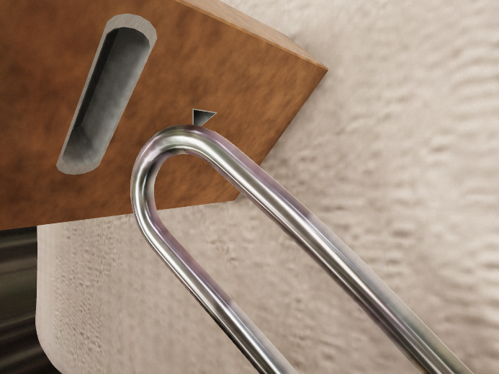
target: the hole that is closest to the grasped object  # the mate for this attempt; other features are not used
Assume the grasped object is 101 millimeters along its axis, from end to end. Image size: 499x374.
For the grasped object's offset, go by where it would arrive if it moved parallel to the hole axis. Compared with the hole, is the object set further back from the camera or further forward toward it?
Further back
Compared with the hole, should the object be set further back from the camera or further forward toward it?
Further forward
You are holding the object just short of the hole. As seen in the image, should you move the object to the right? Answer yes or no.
No
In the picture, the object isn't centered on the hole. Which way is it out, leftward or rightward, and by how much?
Rightward, 1.3 mm
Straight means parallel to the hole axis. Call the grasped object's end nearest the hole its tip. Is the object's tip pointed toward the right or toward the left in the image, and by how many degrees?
Toward the left, 9°
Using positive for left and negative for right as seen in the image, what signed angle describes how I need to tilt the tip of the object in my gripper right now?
-9°
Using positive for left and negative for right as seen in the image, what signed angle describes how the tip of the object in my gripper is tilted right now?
9°
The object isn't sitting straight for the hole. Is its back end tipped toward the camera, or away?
Away
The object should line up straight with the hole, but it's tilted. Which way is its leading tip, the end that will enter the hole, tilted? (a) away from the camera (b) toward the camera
b
